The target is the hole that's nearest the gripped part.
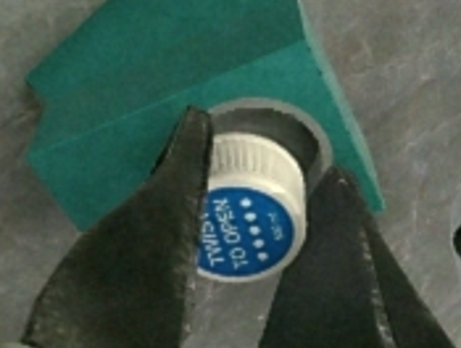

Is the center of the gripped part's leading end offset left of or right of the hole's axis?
left

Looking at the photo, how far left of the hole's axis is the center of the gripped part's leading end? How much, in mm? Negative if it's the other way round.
4.2

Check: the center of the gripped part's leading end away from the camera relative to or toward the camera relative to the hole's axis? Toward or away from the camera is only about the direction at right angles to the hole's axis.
toward

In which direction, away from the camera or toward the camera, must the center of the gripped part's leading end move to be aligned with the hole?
away
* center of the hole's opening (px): (253, 166)
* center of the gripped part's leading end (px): (235, 189)
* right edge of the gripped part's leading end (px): (303, 188)
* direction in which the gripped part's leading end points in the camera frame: [0.03, -0.43, 0.90]
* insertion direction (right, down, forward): [0.02, -0.44, 0.90]
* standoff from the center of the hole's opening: 12.3 mm
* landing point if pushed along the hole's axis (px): (235, 158)
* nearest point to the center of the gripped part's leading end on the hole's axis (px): (254, 198)
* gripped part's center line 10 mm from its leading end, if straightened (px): (235, 217)
